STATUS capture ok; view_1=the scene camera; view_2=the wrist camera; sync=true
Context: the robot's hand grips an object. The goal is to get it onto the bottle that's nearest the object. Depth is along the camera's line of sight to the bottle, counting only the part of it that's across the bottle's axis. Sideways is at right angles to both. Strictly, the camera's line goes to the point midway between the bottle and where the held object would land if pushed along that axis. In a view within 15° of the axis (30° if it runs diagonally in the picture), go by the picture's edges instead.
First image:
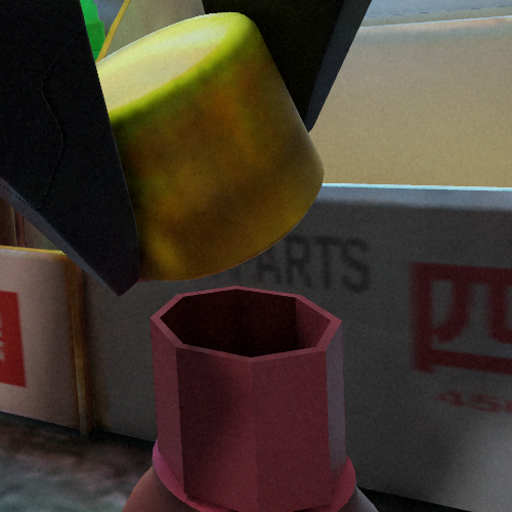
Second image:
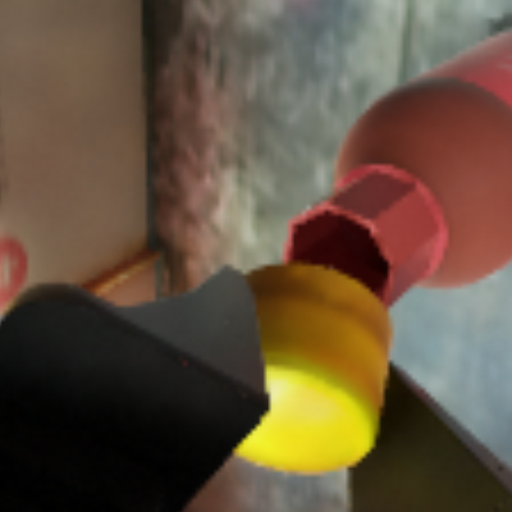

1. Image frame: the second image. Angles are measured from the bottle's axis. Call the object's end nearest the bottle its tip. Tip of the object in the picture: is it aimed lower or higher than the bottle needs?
higher
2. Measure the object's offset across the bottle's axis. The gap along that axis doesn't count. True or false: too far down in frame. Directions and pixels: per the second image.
True
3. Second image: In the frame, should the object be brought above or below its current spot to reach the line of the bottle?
Above
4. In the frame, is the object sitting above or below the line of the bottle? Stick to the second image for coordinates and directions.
Below
